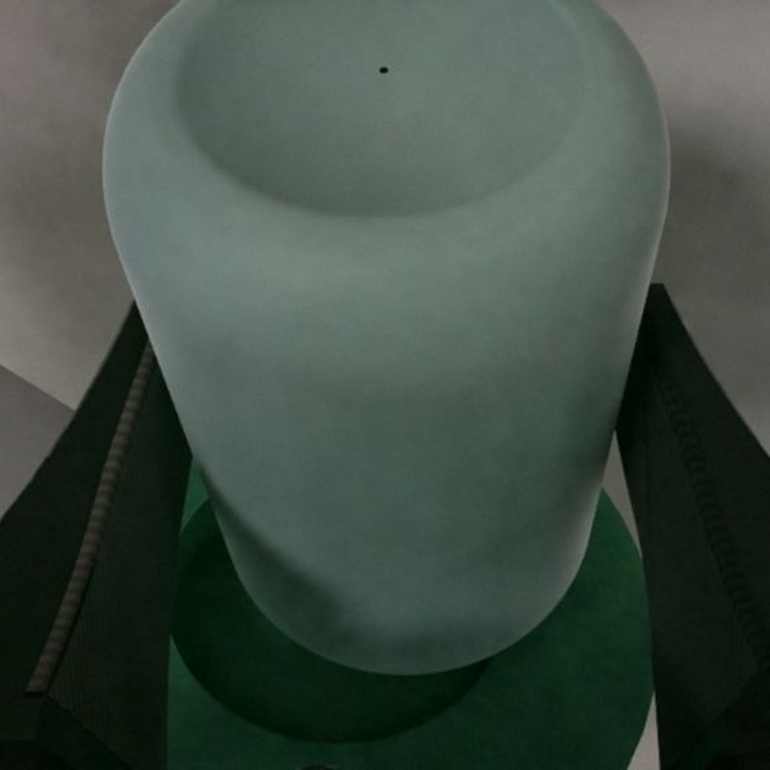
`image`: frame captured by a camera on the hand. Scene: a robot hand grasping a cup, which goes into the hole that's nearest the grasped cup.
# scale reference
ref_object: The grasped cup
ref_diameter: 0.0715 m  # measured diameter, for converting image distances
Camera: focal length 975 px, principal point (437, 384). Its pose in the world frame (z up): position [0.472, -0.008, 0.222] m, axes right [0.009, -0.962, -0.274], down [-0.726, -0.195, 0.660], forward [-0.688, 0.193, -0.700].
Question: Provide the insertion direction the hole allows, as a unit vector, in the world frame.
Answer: [-0.99, 0.12, 0.00]
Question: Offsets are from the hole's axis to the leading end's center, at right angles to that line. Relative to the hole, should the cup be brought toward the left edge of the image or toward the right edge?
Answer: It should be brought toward the left edge.
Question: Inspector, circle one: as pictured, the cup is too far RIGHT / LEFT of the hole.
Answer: Right
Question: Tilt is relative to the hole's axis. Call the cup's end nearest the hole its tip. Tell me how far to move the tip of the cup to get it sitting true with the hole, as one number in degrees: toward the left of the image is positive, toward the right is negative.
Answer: 6°
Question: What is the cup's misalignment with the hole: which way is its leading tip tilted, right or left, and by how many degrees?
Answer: Right, 6 degrees
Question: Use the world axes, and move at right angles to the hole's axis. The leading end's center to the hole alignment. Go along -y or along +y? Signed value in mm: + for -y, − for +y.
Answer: -11.1
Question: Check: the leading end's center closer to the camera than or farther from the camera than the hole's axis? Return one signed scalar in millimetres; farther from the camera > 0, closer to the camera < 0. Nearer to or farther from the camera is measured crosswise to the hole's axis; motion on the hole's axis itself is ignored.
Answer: 1.2
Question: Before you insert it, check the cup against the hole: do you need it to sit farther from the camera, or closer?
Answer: Closer
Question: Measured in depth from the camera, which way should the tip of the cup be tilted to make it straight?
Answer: Toward the camera
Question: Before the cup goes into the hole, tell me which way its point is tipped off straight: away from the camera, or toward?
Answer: Away
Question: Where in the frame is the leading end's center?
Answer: (408, 494)
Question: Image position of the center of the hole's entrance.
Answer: (340, 579)
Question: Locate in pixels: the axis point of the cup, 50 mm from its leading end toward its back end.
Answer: (399, 345)
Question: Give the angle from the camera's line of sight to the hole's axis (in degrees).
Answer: 33°
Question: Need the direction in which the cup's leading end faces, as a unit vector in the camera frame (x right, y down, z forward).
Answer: [0.00, 0.55, 0.83]
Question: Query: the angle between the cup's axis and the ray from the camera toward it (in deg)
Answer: 27°
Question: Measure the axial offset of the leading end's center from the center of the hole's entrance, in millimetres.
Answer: 30.6 mm
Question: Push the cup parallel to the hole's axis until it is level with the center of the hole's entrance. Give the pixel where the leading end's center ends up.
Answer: (393, 581)
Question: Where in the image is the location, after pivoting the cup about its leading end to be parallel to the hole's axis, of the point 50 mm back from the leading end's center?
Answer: (441, 301)
